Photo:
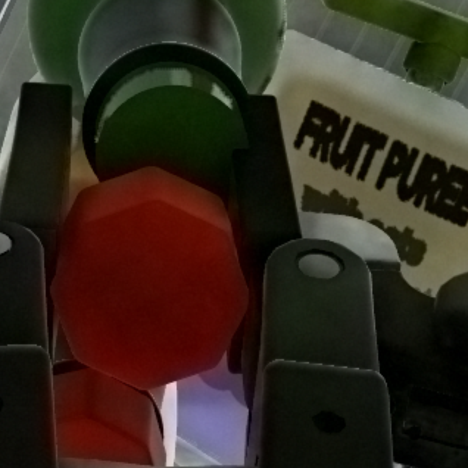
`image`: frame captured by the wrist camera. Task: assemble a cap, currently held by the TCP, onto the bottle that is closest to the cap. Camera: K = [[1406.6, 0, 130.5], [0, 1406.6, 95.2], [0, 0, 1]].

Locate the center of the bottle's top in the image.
[172, 160]
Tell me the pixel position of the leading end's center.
[146, 260]
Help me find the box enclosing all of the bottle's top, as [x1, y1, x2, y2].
[95, 84, 250, 232]
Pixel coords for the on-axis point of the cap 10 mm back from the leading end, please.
[148, 285]
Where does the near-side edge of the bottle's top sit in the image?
[167, 84]
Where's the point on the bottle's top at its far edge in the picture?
[178, 233]
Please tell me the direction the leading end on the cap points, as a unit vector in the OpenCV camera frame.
[-0.02, -0.18, 0.98]
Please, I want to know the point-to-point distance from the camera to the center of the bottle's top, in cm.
18.2 cm
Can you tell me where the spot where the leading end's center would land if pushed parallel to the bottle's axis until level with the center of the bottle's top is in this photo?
[145, 245]
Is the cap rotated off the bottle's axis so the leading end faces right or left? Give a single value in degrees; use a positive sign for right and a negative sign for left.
-1
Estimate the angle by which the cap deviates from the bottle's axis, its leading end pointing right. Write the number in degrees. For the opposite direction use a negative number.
-1
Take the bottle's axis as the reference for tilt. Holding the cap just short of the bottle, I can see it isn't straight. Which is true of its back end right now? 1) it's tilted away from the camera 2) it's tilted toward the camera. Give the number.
2
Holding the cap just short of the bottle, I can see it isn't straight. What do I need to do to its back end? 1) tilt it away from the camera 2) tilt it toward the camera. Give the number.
1
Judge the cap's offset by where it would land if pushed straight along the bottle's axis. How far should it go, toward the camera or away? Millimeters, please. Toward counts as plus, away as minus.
+11.4 mm
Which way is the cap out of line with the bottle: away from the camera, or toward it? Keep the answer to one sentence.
It is out of line away from the camera.
